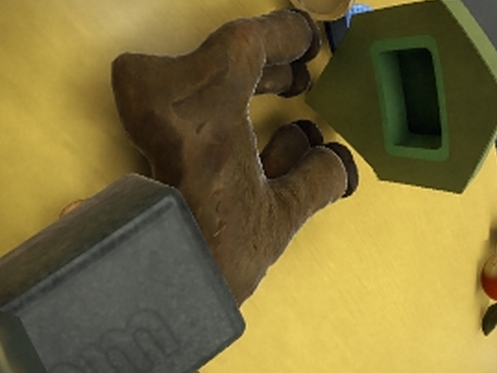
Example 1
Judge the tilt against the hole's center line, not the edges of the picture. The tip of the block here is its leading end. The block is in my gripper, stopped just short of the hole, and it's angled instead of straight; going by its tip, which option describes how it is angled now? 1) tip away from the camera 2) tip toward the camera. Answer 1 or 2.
2

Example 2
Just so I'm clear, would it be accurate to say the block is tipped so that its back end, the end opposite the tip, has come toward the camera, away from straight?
No

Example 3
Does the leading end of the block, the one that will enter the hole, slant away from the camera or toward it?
toward

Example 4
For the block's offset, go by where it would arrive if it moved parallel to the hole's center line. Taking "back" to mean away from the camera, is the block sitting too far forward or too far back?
too far forward

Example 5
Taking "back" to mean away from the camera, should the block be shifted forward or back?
back

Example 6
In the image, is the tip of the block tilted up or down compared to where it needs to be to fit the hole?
up

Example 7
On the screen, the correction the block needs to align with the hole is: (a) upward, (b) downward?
(a) upward

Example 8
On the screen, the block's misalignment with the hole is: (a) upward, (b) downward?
(b) downward
